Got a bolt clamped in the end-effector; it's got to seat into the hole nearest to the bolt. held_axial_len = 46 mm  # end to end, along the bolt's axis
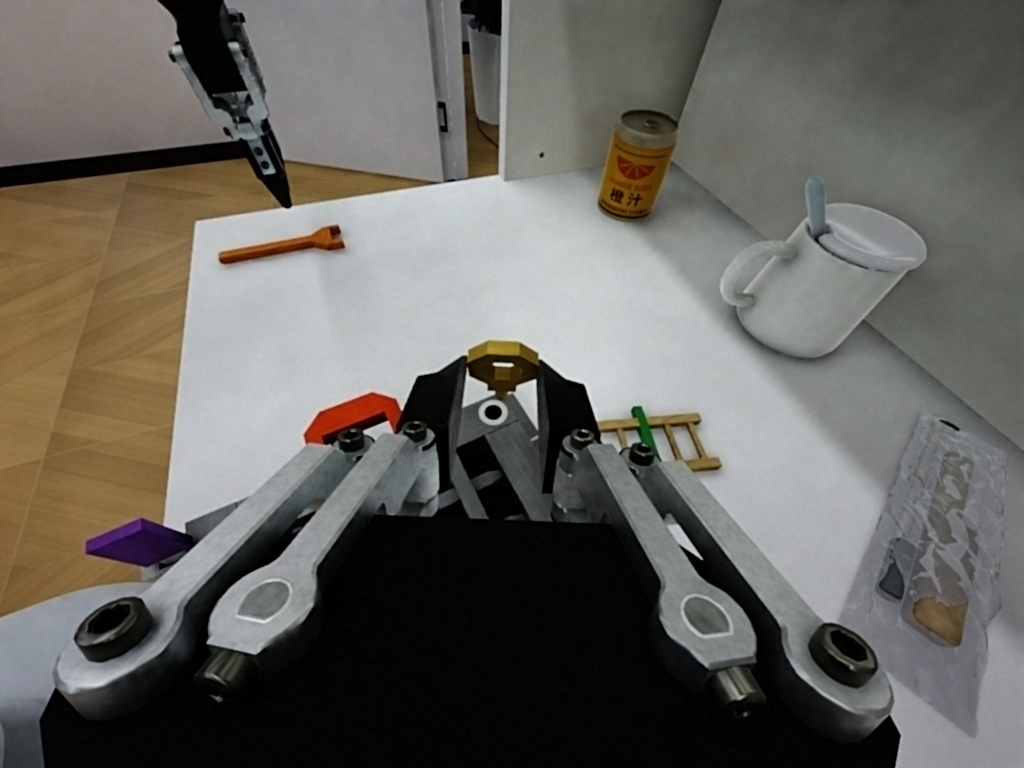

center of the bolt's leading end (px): (501, 397)
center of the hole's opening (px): (493, 412)
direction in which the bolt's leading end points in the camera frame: [-0.04, 0.41, 0.91]
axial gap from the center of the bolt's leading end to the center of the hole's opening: 28.0 mm
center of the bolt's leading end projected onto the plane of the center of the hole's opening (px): (500, 427)
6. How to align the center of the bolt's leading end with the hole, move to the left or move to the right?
left
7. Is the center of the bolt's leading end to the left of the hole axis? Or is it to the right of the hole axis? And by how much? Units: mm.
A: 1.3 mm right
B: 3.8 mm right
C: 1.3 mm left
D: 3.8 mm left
B
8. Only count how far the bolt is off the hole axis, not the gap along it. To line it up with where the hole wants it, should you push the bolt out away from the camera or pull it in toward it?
Push out
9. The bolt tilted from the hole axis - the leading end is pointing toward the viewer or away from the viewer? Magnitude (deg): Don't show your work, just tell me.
11° away
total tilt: 11°
